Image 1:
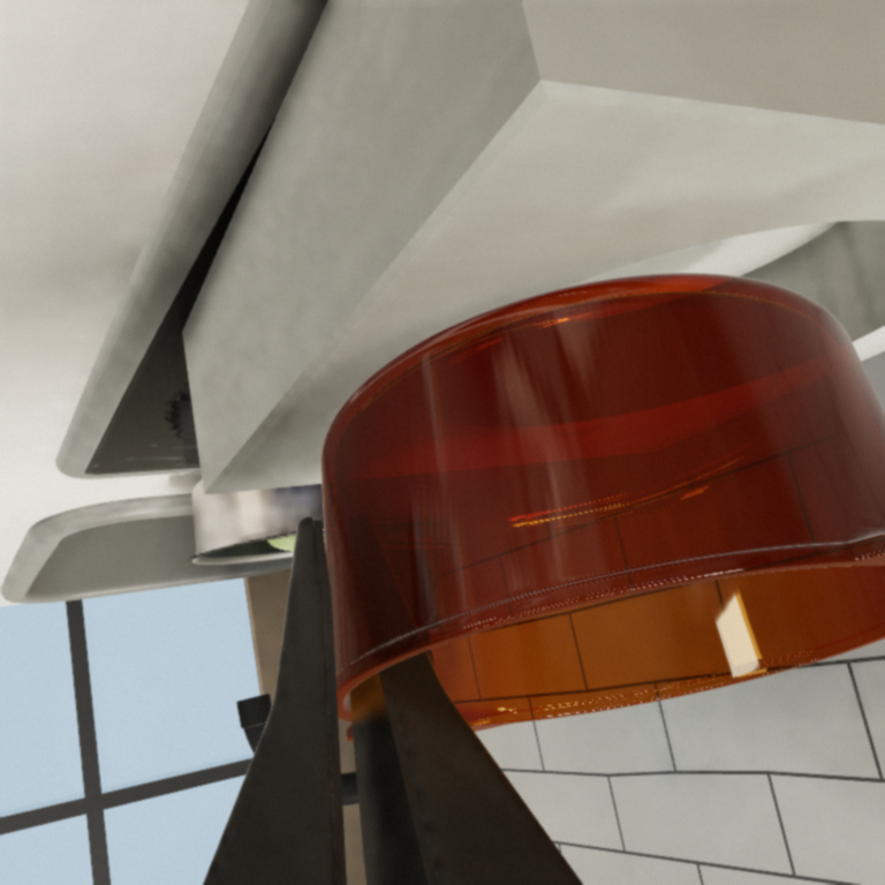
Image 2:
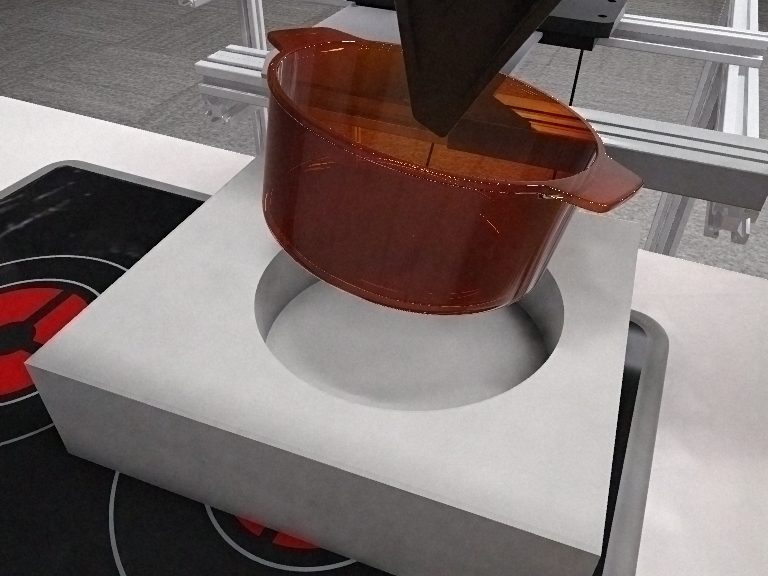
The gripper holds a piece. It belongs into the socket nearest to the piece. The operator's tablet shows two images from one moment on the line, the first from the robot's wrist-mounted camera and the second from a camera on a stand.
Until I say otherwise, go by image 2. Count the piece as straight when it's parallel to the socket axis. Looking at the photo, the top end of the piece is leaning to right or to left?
right
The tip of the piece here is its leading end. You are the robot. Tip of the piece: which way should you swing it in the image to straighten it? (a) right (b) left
a
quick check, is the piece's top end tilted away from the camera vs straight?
yes
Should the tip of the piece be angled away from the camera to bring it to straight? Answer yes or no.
yes
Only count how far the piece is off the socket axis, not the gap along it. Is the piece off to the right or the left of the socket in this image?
The left
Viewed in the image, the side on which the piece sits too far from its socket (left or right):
Left
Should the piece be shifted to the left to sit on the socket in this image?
No
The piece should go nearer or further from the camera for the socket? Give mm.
Nearer, 17.3 mm.
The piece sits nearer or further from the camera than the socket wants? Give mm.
Further, 17.3 mm.
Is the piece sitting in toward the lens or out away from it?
out
